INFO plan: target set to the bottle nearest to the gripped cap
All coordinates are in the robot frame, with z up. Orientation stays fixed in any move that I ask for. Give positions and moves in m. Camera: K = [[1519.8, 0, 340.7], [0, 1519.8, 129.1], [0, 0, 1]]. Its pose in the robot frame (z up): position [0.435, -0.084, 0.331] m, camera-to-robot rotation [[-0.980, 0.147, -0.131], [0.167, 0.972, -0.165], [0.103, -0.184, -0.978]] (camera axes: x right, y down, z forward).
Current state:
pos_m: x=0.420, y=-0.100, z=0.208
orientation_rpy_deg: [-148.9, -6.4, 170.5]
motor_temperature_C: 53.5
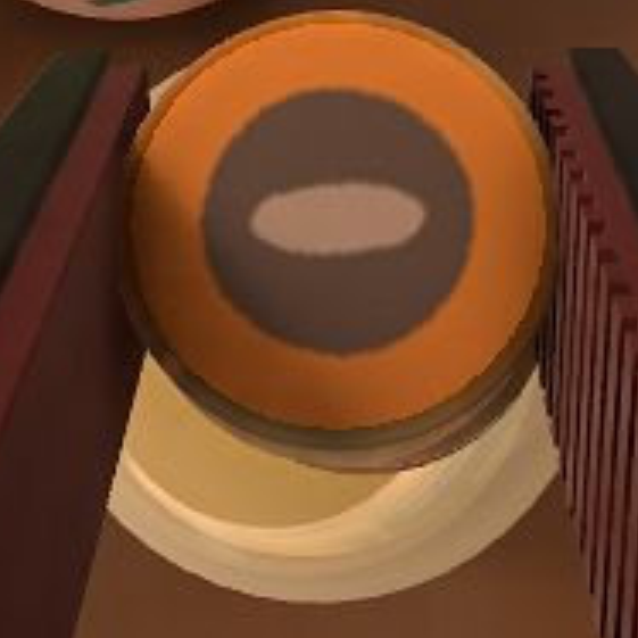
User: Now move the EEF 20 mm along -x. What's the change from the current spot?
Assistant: x=-0.020, y=0.000, z=0.000
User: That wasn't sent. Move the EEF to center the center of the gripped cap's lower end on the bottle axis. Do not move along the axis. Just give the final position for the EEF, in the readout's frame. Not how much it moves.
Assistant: x=0.416, y=-0.099, z=0.208
